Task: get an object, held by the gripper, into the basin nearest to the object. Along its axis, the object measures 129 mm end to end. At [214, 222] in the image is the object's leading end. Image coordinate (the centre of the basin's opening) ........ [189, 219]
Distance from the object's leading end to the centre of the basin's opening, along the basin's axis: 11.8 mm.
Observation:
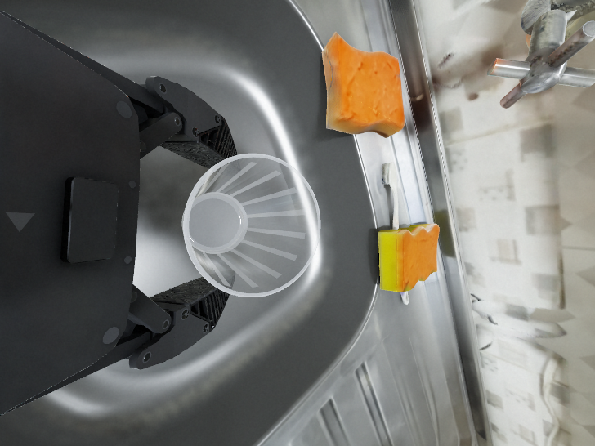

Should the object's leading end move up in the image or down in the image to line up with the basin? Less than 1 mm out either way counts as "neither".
up
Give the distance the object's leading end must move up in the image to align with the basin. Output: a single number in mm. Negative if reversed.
3.6
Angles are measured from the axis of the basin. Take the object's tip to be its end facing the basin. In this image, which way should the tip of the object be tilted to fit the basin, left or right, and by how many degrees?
Right, 1.8 degrees
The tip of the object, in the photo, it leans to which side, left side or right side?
left
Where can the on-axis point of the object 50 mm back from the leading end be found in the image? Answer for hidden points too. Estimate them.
[228, 223]
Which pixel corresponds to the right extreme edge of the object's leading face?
[242, 222]
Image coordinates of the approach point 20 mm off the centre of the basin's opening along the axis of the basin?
[191, 219]
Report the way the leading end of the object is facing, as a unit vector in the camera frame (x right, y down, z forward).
[-0.61, -0.01, 0.80]
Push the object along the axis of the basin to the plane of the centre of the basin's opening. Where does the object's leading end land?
[212, 222]
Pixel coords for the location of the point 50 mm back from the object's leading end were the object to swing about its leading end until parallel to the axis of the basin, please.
[226, 223]
